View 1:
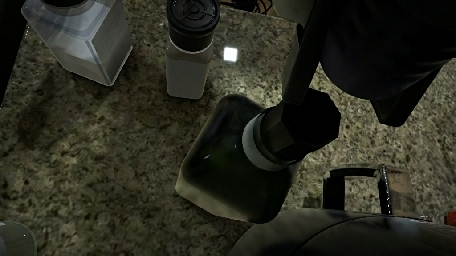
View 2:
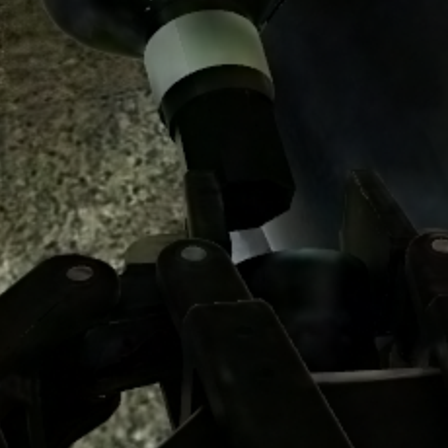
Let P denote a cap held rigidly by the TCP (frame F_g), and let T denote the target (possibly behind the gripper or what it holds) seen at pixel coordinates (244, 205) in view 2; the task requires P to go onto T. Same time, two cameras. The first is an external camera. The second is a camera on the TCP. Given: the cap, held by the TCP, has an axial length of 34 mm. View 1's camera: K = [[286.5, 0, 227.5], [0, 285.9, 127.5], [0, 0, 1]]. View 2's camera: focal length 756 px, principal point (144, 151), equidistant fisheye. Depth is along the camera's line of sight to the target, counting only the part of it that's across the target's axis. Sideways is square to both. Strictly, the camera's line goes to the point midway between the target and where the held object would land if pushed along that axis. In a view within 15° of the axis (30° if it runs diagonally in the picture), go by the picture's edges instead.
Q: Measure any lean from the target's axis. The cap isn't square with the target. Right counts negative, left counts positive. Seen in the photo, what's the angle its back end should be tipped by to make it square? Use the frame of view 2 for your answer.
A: -9°

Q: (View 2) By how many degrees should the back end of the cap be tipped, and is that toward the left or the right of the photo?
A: 9°, toward the right.

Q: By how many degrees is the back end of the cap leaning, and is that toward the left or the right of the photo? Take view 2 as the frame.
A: 9°, toward the left.

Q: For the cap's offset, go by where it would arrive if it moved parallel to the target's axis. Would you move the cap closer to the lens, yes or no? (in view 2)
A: No

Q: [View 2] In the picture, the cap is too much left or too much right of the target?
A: Too much right

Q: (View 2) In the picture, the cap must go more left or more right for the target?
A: More left

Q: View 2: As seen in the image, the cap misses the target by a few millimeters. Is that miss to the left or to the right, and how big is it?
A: To the right, 6.2 mm
